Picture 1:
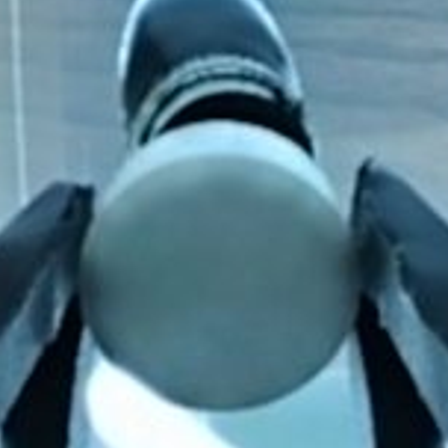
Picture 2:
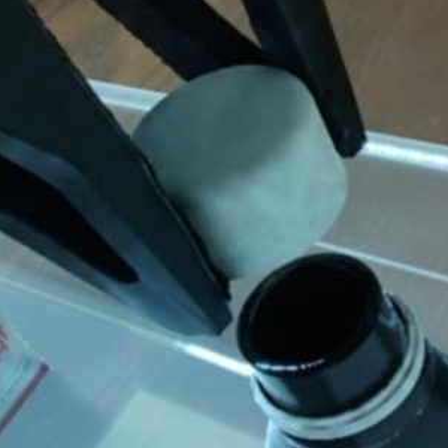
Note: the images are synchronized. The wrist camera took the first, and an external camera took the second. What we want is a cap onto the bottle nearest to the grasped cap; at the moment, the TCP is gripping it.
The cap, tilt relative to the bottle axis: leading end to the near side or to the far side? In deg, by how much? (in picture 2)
near side, 1 degree

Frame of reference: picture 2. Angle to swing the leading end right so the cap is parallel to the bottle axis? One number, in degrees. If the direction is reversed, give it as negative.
4

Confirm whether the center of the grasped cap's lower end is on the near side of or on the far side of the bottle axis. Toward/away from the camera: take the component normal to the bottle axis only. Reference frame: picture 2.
far side
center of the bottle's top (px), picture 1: (231, 175)
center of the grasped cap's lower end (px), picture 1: (219, 245)
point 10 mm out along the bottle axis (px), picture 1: (238, 194)
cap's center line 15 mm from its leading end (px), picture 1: (219, 292)
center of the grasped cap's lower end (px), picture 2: (251, 207)
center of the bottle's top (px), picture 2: (306, 311)
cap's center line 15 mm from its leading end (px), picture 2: (214, 132)
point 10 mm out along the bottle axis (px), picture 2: (281, 272)
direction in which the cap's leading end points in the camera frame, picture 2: [0.39, 0.67, 0.63]
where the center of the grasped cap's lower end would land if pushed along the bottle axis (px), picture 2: (302, 290)
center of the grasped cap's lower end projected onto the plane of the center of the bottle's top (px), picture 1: (208, 196)

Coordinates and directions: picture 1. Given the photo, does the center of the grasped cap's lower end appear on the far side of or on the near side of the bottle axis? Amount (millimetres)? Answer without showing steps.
far side, 2 mm

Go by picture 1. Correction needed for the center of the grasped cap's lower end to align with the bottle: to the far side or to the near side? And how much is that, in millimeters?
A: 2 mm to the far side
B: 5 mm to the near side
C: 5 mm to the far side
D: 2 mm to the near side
D
